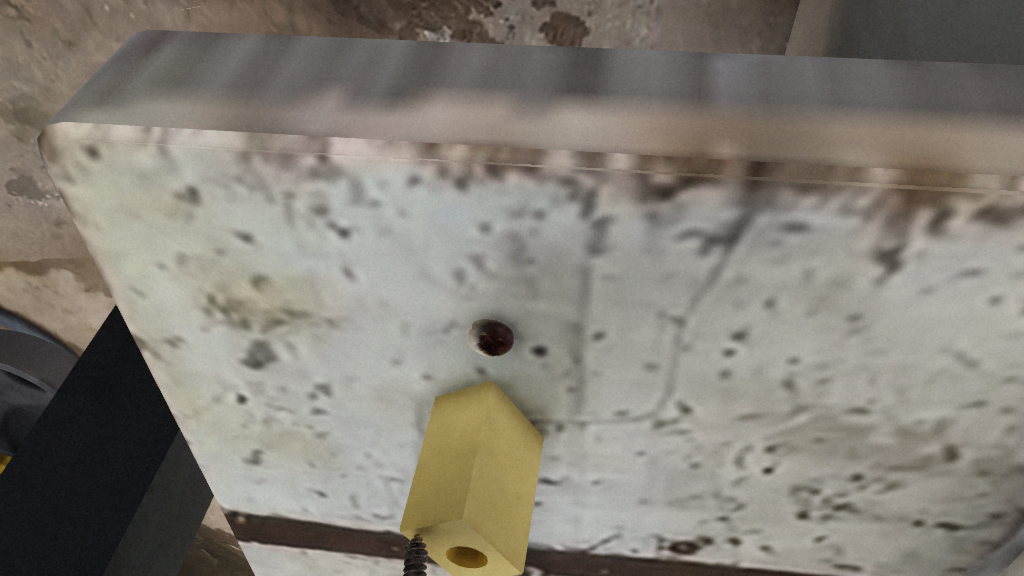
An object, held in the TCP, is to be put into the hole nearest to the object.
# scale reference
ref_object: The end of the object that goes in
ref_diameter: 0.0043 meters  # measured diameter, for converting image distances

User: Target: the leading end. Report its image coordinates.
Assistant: (416, 535)

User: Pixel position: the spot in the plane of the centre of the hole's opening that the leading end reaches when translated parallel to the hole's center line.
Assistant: (417, 533)

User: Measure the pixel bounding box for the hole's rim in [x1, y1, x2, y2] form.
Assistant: [445, 546, 487, 568]

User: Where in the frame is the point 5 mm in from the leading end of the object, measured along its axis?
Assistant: (415, 560)

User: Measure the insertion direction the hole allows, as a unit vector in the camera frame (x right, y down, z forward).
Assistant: [0.15, -0.70, 0.70]

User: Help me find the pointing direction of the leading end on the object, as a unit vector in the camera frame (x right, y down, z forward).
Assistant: [-0.01, -0.71, 0.71]

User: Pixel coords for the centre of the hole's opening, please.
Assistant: (466, 557)

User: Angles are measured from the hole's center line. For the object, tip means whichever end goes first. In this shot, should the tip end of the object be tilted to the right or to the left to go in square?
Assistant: It should be tilted to the right.

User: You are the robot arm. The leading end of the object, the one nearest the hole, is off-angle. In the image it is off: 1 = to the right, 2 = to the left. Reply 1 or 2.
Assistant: 2

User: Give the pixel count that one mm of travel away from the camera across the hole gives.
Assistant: 2.5

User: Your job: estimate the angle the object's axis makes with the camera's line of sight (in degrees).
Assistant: 61°

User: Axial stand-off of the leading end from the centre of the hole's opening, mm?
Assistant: 0.4 mm

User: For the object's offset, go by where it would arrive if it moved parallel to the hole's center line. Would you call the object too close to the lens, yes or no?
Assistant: Yes

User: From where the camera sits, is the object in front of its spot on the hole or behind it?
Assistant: in front
